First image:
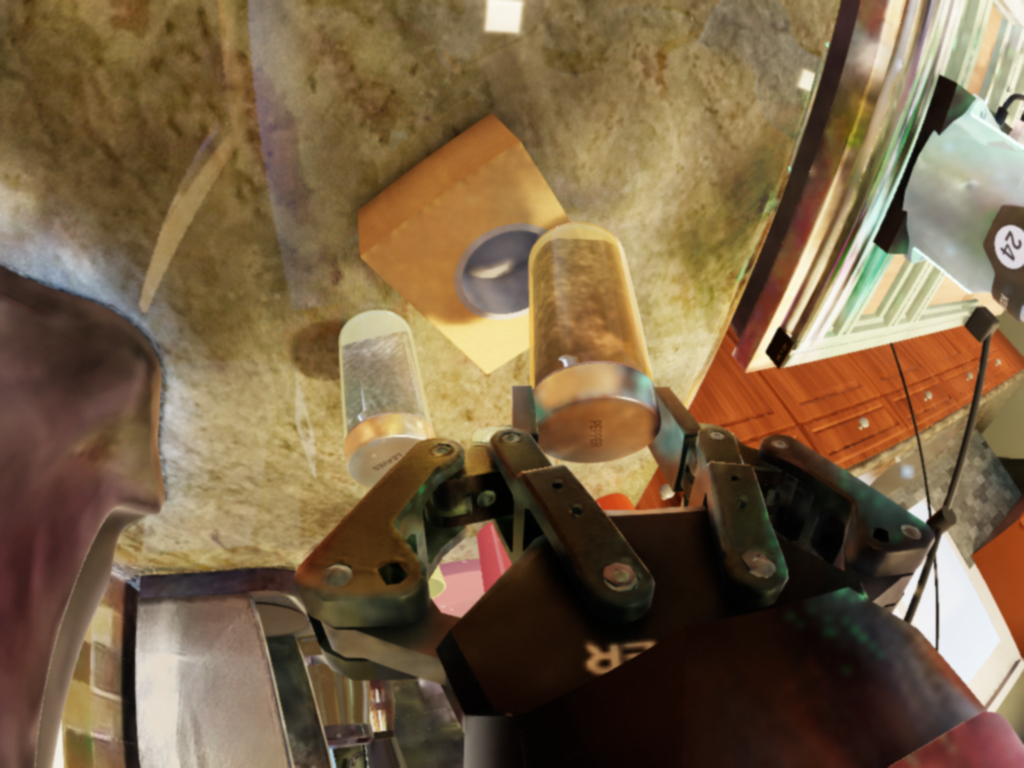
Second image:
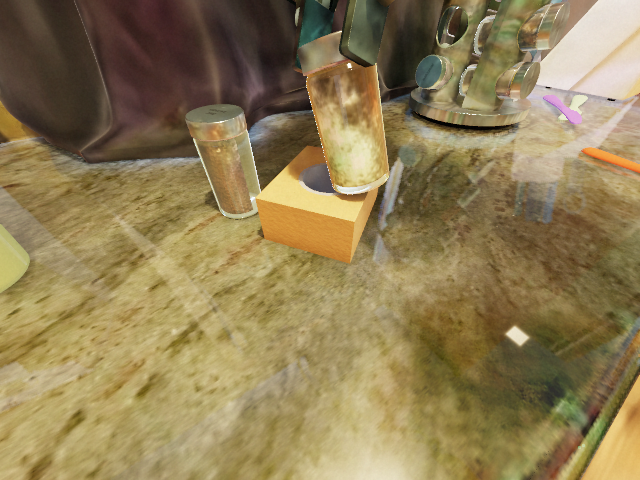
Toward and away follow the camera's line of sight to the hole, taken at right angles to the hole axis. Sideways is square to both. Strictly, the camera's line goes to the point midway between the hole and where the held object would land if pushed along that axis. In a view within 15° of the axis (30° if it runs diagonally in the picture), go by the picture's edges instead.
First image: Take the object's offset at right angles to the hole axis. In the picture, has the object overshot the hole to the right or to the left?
It has overshot to the right.
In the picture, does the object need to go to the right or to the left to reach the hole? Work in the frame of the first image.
It needs to go to the left.
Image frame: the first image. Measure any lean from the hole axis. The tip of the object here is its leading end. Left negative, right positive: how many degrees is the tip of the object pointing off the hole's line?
17.7°
